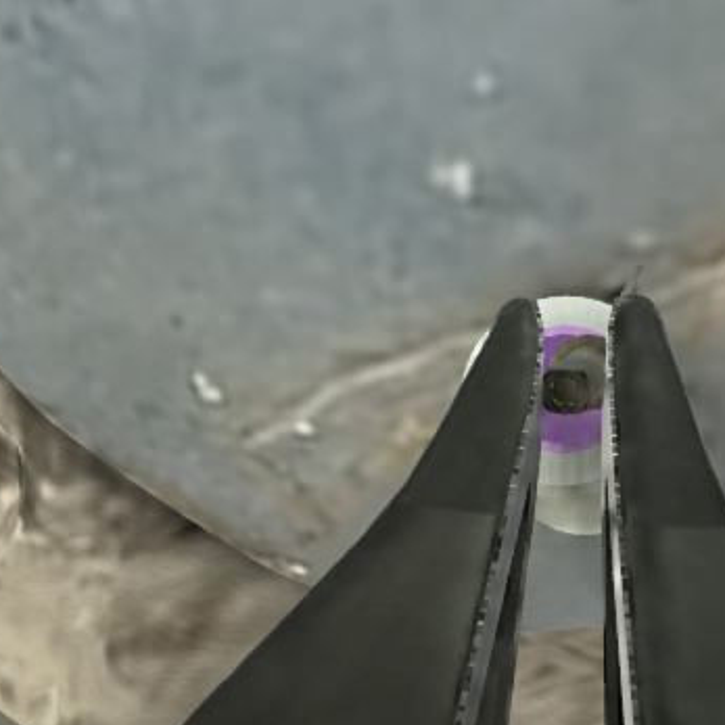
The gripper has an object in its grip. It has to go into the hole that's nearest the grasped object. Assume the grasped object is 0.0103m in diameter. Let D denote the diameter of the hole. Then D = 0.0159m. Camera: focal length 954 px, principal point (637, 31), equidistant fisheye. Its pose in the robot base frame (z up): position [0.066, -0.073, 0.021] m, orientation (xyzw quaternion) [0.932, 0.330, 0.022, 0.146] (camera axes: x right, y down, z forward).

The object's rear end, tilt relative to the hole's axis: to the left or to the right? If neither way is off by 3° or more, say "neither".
Left
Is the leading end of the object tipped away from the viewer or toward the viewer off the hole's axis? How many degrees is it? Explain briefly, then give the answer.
Leading end at (589, 370)
20 mm back along its center line: (567, 390)
If it were straight, that would be at (575, 311)
The difference has a component of 67.0 px toward the viewer
At about 8.17 px/mm, that's 67.0 / 8.17 = 8.2 mm
Its rear end leans asin(8.2 / 20) = 24° that way, so its leading end points away from the viewer
Final answer: Away, 24°
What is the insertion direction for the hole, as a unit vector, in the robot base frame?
[0.53, -0.65, -0.55]
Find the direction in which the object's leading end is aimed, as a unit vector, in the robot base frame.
[0.34, -0.38, -0.86]
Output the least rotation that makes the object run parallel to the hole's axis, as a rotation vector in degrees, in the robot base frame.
[-21, -16, -1]
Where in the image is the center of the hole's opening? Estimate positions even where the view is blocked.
(563, 387)
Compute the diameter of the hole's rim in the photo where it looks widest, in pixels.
119 px
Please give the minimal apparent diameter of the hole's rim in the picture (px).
108 px
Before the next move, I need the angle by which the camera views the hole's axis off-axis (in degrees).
20°
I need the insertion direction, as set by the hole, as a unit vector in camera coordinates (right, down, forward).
[0.04, 0.64, 0.76]
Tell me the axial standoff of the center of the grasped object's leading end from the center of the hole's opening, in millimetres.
2.4 mm
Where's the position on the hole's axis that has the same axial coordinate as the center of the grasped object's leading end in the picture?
(561, 382)
